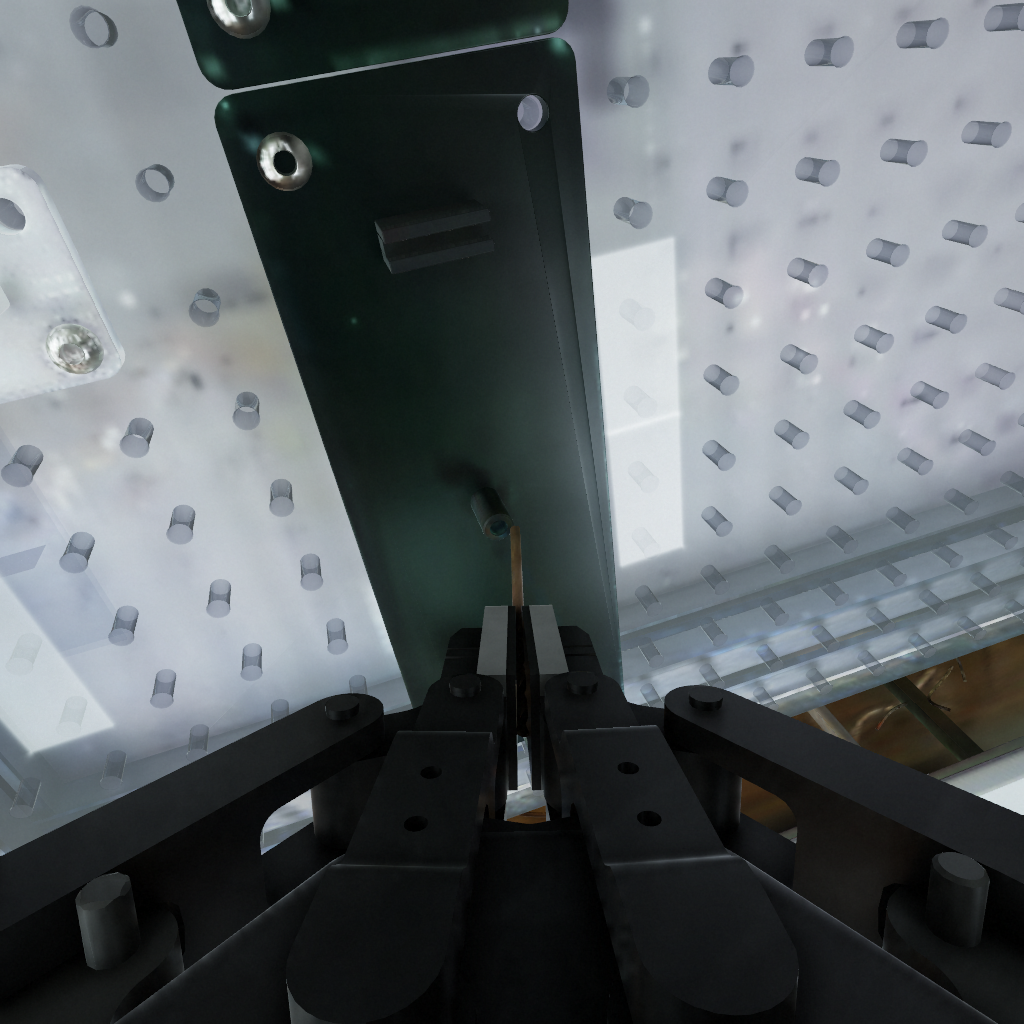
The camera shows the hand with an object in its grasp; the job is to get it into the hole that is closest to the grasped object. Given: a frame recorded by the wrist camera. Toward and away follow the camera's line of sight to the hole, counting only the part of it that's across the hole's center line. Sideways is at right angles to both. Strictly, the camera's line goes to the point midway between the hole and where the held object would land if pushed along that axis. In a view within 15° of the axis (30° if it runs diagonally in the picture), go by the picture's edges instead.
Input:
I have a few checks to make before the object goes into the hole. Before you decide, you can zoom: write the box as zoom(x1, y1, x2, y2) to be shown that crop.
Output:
zoom(460, 500, 590, 630)
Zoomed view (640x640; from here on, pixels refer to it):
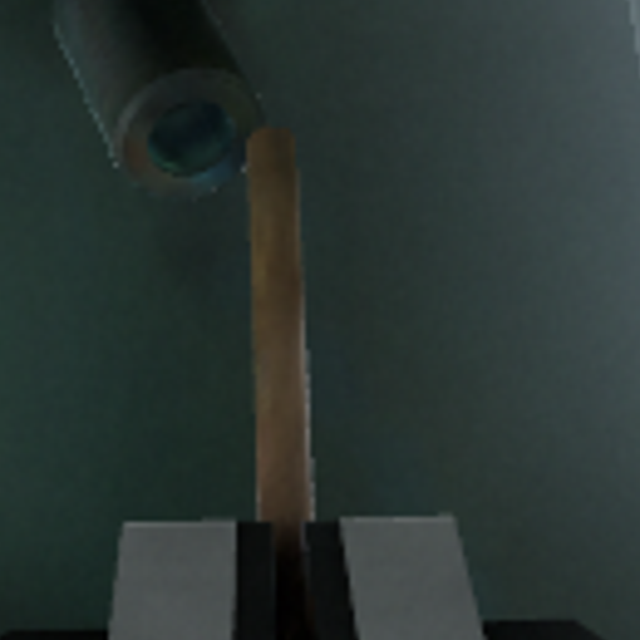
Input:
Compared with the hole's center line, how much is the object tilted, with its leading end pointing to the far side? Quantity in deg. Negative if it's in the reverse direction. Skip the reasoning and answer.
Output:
0.0
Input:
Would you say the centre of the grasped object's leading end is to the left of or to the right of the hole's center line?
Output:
right
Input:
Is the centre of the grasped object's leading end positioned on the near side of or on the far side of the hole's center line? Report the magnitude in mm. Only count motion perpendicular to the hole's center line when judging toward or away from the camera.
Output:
far side, 2 mm
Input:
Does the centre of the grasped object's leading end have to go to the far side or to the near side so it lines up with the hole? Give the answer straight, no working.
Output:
near side
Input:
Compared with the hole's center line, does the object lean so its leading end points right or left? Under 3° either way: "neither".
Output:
right
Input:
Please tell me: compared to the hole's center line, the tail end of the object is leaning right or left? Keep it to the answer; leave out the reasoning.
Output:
left
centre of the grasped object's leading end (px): (271, 141)
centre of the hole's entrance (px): (191, 138)
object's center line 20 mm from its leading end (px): (281, 416)
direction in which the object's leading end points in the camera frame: [-0.02, -0.62, 0.78]
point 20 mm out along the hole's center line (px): (305, 369)
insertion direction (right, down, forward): [-0.28, -0.51, 0.81]
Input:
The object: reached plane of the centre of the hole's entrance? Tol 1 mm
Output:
yes
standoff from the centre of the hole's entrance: 1 mm
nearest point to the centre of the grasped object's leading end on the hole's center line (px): (194, 146)
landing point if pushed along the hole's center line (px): (267, 133)
